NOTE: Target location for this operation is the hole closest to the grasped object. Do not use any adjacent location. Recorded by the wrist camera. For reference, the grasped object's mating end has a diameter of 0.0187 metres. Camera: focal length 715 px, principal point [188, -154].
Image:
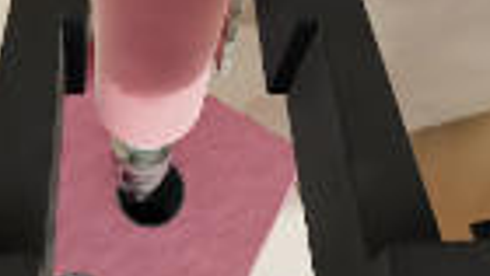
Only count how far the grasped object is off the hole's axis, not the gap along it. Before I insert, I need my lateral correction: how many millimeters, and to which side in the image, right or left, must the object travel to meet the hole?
4.5 mm, right
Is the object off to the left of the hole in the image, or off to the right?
It's off to the left.
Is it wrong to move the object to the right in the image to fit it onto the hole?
No
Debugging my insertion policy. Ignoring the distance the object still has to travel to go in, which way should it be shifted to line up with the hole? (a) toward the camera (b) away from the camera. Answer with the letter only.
a
